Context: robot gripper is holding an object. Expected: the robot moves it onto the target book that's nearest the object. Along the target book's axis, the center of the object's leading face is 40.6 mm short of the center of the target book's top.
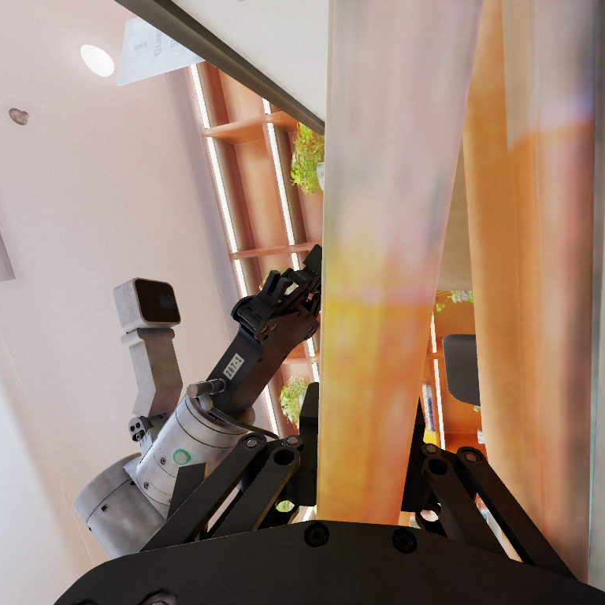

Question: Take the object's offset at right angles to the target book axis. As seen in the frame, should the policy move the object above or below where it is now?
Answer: Above
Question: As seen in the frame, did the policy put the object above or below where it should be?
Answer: Below
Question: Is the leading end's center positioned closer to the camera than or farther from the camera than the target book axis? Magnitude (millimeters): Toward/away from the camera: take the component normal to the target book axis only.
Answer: Hard to tell from this view: probably between 8.0 mm closer and 7.0 mm farther. I'd look again from closer, or from another side.
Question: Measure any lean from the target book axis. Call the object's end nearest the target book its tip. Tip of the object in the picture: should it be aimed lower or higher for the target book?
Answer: higher
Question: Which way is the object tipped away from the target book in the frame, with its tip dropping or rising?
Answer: dropping
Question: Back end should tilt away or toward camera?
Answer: away
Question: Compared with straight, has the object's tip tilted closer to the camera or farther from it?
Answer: Farther from the camera.
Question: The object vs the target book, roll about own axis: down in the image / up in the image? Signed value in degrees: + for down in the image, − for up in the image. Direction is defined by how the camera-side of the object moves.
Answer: 8
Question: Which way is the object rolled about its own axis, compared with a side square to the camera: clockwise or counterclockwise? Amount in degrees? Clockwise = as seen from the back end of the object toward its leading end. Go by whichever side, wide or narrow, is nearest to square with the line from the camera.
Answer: 26 degrees clockwise
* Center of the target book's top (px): (487, 302)
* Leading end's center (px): (388, 327)
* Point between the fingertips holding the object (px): (361, 413)
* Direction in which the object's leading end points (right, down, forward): [1.00, 0.07, 0.01]
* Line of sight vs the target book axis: 84 degrees
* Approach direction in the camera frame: [0.96, -0.08, -0.25]
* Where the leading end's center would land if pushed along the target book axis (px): (488, 321)
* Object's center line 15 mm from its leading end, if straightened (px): (355, 329)
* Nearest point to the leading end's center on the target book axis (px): (386, 310)
